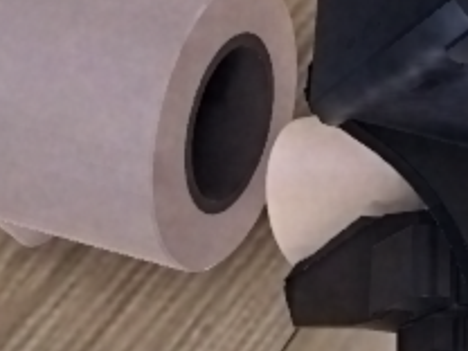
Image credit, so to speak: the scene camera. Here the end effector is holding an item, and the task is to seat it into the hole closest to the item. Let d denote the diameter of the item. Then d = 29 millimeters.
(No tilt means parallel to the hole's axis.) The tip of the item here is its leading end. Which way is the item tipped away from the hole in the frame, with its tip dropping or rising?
dropping
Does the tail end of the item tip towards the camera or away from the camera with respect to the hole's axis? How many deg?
Towards, 11.9 degrees
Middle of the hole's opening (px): (232, 123)
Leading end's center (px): (309, 196)
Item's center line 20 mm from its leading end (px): (404, 186)
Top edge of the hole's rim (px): (251, 46)
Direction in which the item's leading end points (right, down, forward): [-0.86, 0.17, 0.47]
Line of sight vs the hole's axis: 64.2 degrees
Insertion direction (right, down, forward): [-0.92, -0.16, 0.36]
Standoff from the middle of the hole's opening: 17.8 mm
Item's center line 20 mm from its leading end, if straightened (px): (409, 220)
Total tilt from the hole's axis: 20.2 degrees
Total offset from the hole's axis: 10.2 mm
